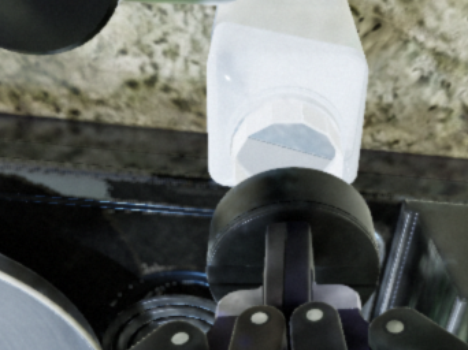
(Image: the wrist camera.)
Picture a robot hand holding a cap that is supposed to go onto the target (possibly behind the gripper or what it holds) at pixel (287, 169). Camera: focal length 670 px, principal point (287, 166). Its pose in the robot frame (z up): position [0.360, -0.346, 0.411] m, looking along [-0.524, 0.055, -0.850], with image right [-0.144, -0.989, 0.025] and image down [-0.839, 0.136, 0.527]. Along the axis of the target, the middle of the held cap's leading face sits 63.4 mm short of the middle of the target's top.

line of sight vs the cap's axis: 41°
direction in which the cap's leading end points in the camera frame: [-0.04, -0.58, 0.82]
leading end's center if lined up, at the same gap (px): (291, 264)
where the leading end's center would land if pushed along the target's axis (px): (286, 140)
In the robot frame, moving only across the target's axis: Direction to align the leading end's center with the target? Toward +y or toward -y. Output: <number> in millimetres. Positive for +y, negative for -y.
1.9
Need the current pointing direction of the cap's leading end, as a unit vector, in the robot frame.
[0.06, 0.00, -1.00]
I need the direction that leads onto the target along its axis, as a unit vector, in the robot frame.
[0.00, 0.00, -1.00]
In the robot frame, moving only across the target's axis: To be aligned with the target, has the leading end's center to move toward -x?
yes
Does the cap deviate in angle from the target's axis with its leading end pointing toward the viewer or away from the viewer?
toward
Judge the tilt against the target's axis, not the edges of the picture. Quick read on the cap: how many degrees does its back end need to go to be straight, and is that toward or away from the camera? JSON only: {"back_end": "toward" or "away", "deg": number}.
{"back_end": "toward", "deg": 4}
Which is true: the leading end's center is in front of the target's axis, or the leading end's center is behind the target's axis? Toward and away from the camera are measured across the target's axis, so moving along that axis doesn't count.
in front
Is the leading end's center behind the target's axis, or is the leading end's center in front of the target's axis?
in front
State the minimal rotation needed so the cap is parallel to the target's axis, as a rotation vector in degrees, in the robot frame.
[0, 4, 0]
